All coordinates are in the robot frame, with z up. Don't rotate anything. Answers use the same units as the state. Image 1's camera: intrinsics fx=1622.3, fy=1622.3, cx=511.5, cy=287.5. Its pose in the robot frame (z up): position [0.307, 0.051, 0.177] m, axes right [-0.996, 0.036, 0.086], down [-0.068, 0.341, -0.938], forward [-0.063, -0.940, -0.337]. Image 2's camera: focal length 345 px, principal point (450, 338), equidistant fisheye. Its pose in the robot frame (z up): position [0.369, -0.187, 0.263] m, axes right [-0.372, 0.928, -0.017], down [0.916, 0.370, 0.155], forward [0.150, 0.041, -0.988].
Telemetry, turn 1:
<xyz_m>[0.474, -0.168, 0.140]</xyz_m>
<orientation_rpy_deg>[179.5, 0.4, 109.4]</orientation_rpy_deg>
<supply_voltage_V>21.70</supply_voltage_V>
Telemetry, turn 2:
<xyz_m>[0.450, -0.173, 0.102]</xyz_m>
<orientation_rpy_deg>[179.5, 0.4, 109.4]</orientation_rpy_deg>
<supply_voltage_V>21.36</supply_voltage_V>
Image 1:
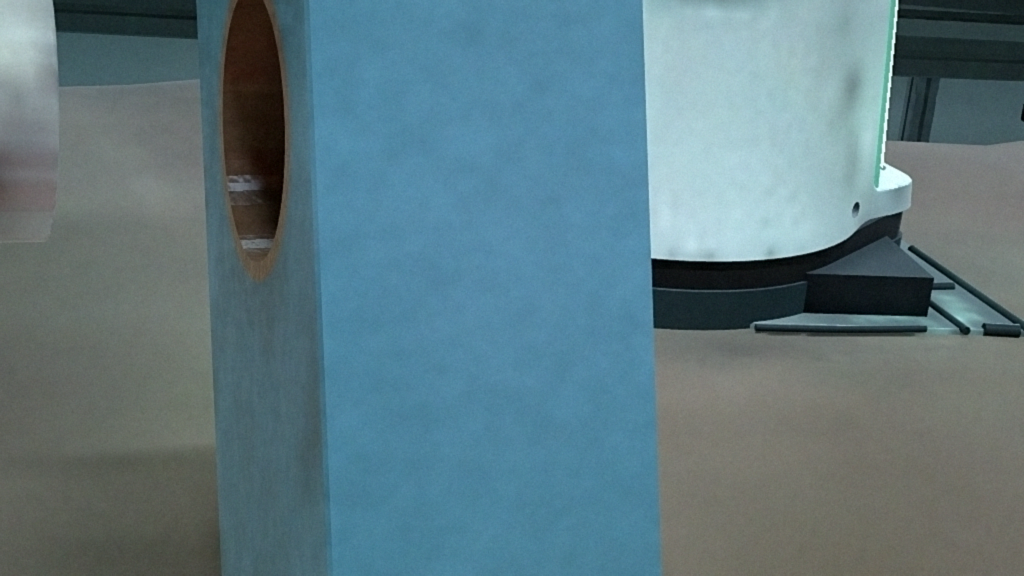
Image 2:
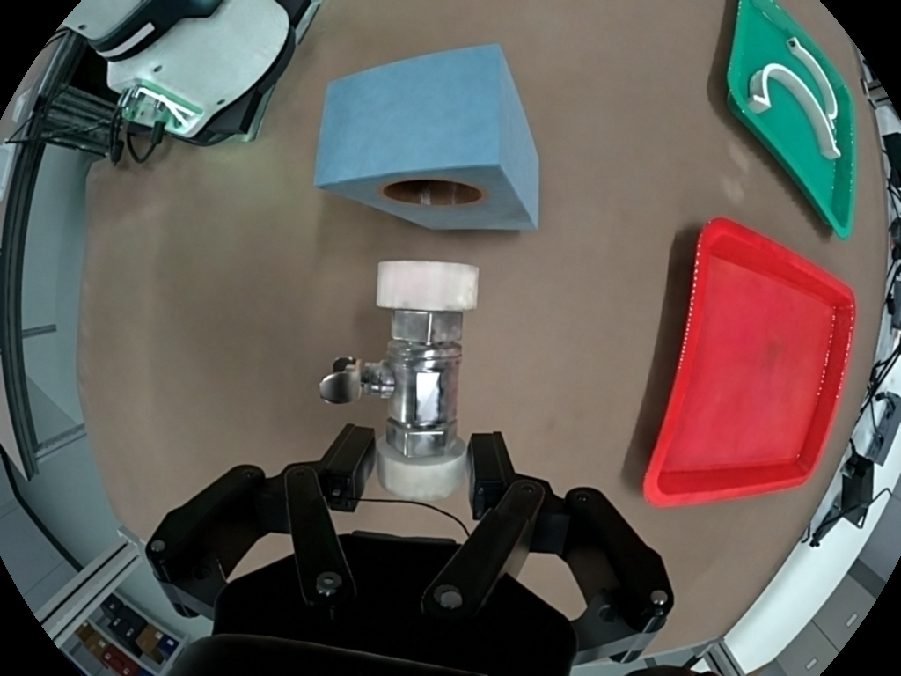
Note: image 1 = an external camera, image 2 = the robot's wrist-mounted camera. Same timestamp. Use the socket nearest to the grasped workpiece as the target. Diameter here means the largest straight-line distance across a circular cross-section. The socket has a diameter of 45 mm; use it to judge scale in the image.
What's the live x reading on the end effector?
0.450

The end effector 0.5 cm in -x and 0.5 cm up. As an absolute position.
[0.445, -0.173, 0.107]

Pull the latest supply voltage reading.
21.36 V
